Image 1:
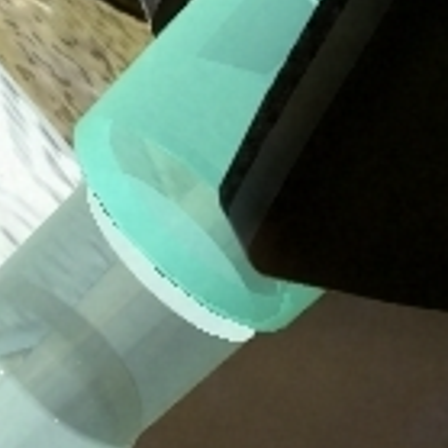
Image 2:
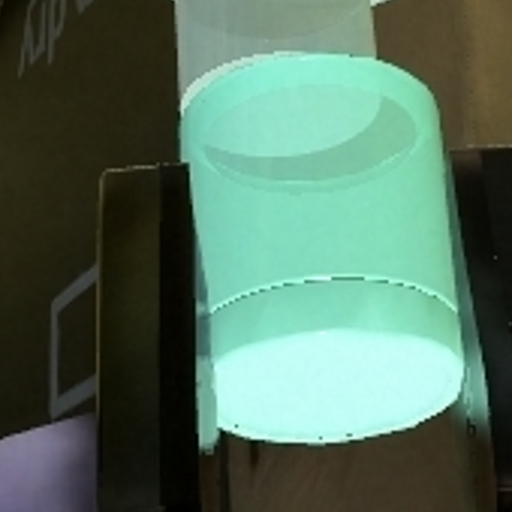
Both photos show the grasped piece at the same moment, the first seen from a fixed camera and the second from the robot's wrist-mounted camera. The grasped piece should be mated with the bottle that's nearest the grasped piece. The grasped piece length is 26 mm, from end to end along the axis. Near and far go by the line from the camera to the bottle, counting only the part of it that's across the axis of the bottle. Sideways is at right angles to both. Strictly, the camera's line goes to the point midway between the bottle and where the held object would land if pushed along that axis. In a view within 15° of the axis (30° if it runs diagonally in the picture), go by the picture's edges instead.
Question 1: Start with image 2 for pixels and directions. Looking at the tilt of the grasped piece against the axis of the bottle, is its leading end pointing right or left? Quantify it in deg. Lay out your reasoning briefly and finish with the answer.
Leading end at (309, 121)
20 mm back along its center line: (325, 330)
If it were straight, that would be at (326, 330)
The difference has a component of 0.9 px left
At about 12.23 px/mm, that's 0.9 / 12.23 = 0.1 mm
Its rear end leans asin(0.1 / 20) = 0° that way
Final answer: 0°
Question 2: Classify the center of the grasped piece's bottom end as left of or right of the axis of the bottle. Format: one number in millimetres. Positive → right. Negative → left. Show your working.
Leading end at (309, 121), bottle at (281, 106)
Gap along the axis ≈ 1.5 mm
Pushed straight on, it lands at (307, 106)
Its miss has a component of 26.7 px right
Scale that way ≈ 11.45 px/mm
Offset = 26.7 / 11.45 = 2.3 mm
Final answer: 2.3
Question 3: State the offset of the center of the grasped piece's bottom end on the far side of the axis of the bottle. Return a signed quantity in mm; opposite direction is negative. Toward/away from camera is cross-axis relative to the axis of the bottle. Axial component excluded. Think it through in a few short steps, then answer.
Image 2: leading end at (309, 121), bottle at (281, 106)
Image 1: leading end at (181, 222), bottle at (172, 252)
Let g be the gap along the axis, d the offset away from image 2's camera, and s the offset to the right in image 2
s ≈ 2.3 mm
In image 2 it looks 1.5 mm out along the axis: 0.85 g + 0.52 d = 1.5
In image 1 it looks -1.2 mm across the axis (down is positive): 0.78 d - 0.63 s = -1.2
Solving: g = 1.6 mm, d = 0.3 mm
Final answer: 0.3
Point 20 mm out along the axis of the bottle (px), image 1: (368, 64)
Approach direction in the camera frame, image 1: [-0.59, 0.62, 0.51]
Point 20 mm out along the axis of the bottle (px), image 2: (296, 314)
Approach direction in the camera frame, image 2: [-0.09, -0.86, 0.51]
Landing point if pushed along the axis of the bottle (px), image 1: (168, 235)
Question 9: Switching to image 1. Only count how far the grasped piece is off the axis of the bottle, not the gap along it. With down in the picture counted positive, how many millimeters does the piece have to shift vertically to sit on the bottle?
1.2 mm
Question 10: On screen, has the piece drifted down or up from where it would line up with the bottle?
Up
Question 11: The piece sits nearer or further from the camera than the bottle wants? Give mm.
Further, 2.1 mm.
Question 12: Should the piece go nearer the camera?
Yes
